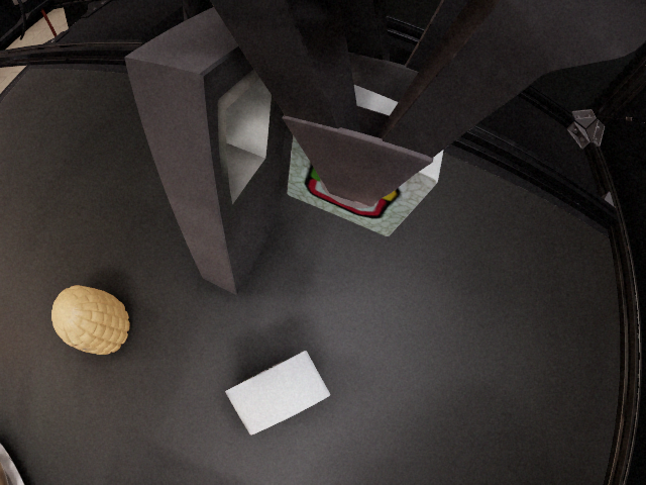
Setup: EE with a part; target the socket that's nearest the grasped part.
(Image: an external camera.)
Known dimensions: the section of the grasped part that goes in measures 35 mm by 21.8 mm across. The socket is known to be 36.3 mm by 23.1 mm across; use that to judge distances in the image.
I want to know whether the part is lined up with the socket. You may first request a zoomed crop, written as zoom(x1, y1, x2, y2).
zoom(160, 20, 470, 330)
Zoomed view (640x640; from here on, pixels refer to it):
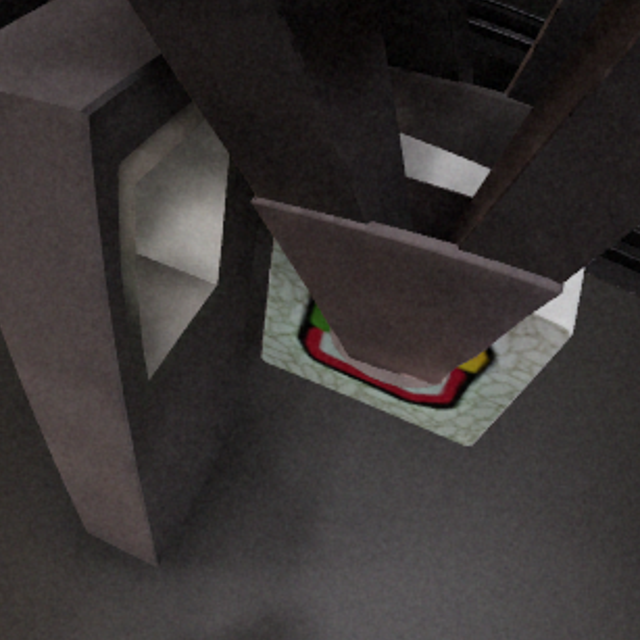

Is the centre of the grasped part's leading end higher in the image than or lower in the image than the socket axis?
higher

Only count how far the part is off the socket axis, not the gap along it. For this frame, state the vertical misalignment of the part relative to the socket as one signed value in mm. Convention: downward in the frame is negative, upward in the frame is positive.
+6 mm

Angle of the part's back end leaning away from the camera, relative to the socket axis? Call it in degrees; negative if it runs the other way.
1

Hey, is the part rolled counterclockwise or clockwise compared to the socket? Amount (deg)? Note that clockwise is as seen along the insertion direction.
counterclockwise, 7°

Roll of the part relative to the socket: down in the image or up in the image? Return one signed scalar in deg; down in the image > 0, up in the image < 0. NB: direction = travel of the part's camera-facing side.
7

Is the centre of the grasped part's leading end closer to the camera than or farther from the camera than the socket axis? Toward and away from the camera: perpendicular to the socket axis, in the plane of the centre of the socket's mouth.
farther

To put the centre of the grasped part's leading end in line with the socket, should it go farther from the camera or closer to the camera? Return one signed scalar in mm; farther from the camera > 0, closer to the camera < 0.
-8

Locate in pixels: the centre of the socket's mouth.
(184, 246)

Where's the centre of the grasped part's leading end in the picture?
(296, 243)

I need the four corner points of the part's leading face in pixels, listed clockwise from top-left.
(341, 110), (308, 268), (259, 360), (276, 205)

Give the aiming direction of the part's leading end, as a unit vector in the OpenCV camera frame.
[-0.92, -0.39, -0.01]

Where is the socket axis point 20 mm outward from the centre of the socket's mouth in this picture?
(320, 300)

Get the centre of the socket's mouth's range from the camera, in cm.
8.6 cm

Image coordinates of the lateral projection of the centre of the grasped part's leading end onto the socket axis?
(266, 278)

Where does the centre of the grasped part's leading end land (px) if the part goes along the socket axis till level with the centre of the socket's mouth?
(220, 214)

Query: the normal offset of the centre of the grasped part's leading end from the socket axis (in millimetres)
10 mm
